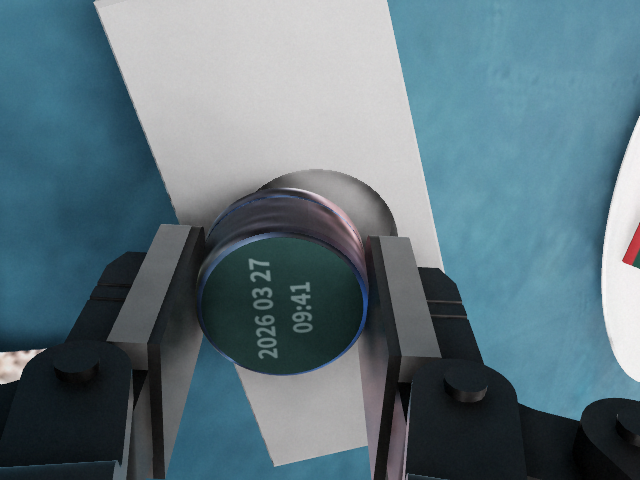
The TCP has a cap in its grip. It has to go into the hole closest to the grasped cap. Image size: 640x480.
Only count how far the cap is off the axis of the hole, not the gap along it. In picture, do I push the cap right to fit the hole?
Yes

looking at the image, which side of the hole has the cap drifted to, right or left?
left

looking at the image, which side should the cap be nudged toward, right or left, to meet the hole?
right

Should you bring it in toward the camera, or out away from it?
In toward the camera

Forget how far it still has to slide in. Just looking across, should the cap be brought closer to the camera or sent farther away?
closer
